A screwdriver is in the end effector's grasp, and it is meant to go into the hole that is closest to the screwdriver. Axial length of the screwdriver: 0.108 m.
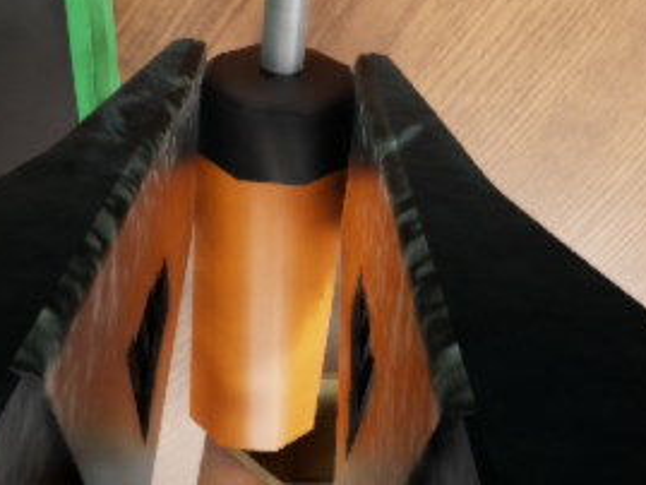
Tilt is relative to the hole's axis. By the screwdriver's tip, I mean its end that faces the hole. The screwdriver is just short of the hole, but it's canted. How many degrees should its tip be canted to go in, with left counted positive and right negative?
-6°

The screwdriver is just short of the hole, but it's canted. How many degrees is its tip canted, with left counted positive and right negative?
+6°

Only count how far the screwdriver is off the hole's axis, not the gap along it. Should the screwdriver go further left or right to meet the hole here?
right

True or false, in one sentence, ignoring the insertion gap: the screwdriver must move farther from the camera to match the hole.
False, it must not move farther from the camera.

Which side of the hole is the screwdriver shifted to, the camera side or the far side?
The far side, 3.0 mm.
